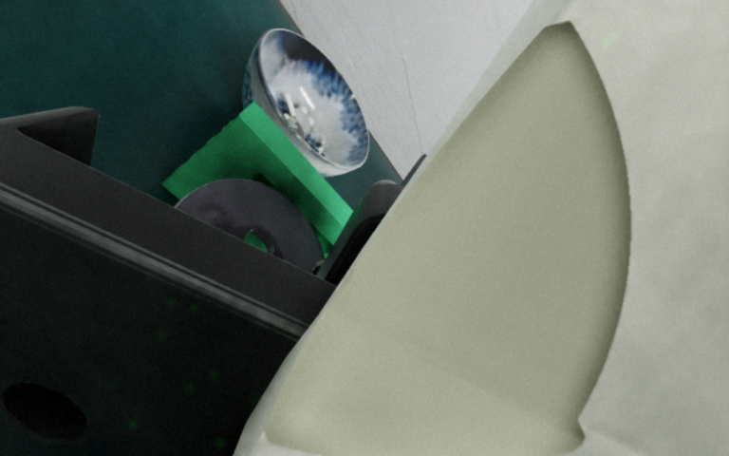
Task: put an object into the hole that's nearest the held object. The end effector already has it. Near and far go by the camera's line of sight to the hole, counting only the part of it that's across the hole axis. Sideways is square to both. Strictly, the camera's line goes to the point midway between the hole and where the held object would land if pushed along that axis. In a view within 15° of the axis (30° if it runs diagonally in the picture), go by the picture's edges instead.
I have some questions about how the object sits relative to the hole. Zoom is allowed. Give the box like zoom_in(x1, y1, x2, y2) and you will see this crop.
zoom_in(220, 120, 400, 300)
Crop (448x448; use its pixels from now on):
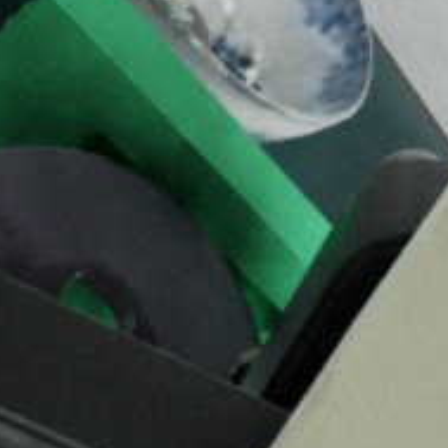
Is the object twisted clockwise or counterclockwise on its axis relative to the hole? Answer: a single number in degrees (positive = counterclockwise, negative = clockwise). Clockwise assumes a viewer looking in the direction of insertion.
-1.2
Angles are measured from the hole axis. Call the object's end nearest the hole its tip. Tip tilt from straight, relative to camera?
3.7° toward the camera.
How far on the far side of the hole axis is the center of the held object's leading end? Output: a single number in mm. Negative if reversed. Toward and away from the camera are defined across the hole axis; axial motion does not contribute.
-8
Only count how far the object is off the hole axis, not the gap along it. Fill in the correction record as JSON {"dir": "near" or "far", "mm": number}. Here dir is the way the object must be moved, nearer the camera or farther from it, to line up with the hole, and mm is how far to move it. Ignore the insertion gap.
{"dir": "far", "mm": 8}
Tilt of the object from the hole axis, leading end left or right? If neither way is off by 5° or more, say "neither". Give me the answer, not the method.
neither
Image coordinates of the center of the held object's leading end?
(182, 219)
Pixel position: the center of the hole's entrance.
(186, 239)
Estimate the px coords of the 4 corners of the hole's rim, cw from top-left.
(69, 149), (98, 128), (291, 320), (261, 334)
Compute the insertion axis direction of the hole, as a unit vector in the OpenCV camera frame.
[0.18, -0.65, 0.74]
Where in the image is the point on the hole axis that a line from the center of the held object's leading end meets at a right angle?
(181, 248)
